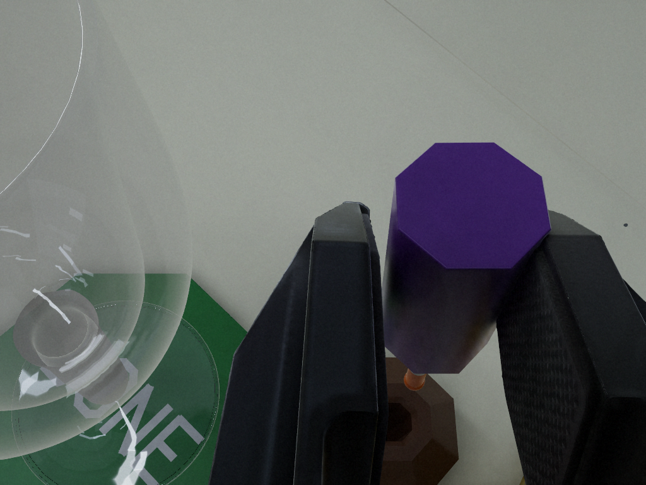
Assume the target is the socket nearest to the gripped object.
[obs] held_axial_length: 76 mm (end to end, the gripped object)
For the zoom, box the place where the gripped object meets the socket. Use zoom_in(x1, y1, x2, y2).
zoom_in(310, 265, 530, 485)
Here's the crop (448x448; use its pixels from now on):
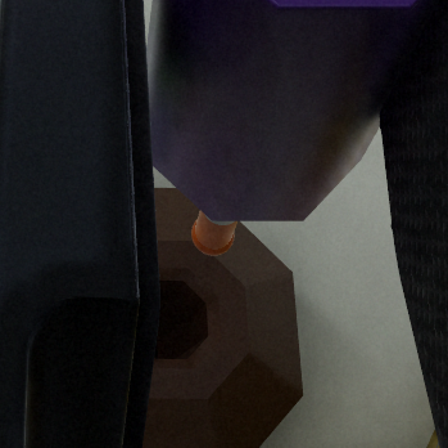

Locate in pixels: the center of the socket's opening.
(171,317)

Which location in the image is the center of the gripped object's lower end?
(211,239)

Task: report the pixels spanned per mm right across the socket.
6.9

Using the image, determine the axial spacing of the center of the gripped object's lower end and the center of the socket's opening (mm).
49.2

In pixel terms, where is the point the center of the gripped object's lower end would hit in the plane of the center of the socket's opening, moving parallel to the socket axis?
(132,316)

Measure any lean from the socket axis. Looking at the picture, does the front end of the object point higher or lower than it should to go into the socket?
lower

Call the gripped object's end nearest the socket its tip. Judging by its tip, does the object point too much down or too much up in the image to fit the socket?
down

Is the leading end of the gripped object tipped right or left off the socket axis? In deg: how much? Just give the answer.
8° right

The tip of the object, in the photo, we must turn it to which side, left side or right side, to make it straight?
left

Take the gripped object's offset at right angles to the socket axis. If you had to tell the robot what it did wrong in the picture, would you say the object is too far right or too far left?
I'd say it's too far left.
